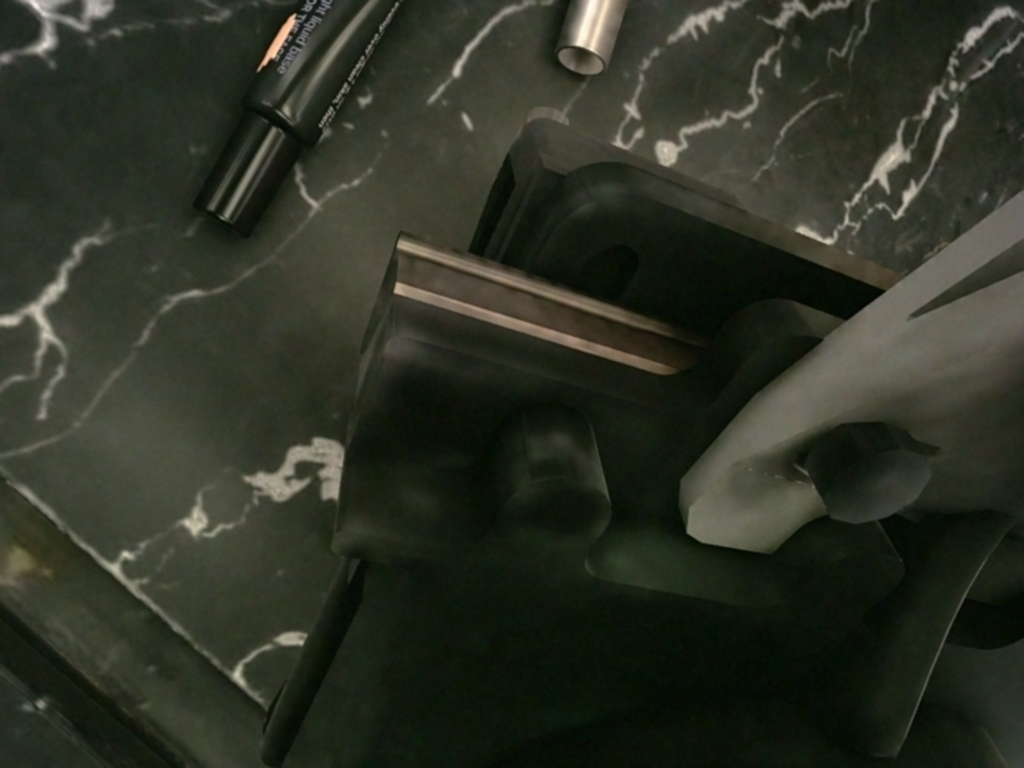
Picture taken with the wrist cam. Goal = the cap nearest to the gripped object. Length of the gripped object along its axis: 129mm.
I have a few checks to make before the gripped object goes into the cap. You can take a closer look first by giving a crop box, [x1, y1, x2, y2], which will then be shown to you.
[490, 10, 640, 160]
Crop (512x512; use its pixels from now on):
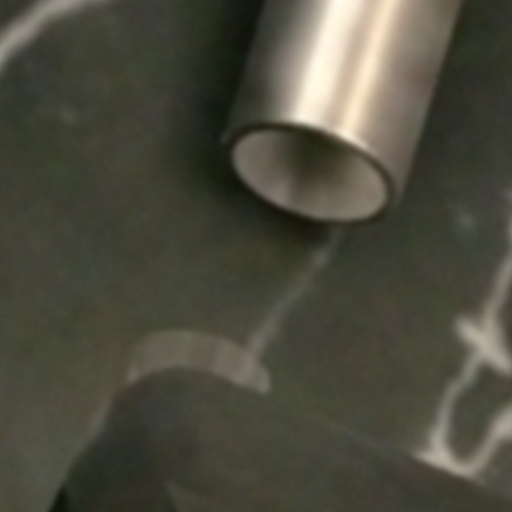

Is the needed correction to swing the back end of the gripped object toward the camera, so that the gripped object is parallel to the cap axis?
no

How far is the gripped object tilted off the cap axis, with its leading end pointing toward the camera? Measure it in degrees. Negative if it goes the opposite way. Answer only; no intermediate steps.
-6.0

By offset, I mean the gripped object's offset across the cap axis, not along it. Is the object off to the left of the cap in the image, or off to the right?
It's off to the left.

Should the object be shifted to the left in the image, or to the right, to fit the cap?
It should be shifted to the right.

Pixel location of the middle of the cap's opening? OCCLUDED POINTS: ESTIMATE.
x=309, y=176

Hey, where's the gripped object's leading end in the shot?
x=200, y=369

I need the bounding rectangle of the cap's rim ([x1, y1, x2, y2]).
[233, 130, 385, 219]

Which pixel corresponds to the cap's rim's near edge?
x=322, y=137

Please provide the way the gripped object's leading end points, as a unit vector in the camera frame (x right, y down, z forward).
[0.23, -0.96, 0.13]

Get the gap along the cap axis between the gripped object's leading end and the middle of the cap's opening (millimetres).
16.5 mm

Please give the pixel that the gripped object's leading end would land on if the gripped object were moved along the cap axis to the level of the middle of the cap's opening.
x=265, y=160

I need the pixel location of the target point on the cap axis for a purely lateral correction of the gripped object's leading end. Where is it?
x=245, y=385
